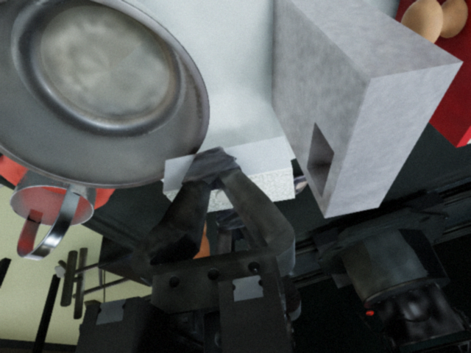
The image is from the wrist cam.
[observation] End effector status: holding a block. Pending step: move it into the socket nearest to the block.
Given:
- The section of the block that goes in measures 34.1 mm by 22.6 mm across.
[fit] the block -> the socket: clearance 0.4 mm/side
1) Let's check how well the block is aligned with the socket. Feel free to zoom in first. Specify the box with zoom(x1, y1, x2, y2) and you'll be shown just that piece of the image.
zoom(110, 20, 350, 260)
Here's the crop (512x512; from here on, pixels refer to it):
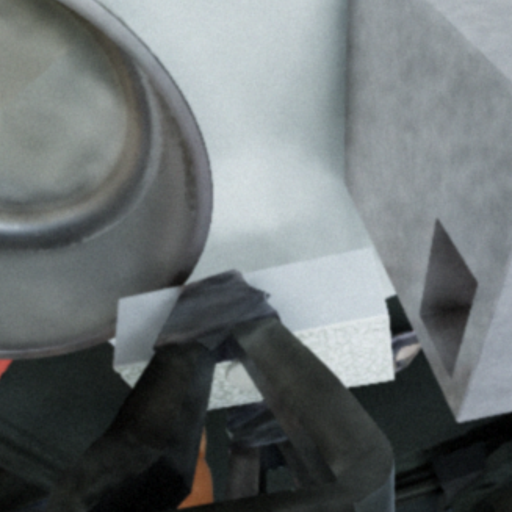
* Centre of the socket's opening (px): (444, 301)
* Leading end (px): (383, 316)
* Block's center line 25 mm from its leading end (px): (294, 333)
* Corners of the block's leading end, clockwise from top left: (371, 245), (389, 315), (394, 380), (379, 316)
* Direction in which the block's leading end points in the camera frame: [0.97, -0.19, -0.14]
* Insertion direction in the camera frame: [0.98, -0.19, 0.05]
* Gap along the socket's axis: 11.6 mm
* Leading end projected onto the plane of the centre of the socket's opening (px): (424, 308)
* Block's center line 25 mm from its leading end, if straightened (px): (294, 333)
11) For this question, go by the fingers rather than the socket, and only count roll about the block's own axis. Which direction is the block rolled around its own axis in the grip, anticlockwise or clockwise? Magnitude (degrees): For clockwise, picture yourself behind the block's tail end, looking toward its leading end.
6.5 degrees clockwise
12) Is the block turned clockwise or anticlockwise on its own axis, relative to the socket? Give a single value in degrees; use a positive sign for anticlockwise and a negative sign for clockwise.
-6.6
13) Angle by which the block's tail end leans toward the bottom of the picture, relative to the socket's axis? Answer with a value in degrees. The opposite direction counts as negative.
0.1
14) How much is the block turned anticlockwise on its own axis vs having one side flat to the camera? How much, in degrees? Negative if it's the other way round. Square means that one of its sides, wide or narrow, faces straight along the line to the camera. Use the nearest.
33.5
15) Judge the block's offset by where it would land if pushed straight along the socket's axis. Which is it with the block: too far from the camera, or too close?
Too far from the camera, 15.5 mm.
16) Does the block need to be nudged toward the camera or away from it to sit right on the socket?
Toward it
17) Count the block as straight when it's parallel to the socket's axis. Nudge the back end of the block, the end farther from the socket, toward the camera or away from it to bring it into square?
Toward the camera
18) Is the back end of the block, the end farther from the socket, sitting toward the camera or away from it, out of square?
Away from it
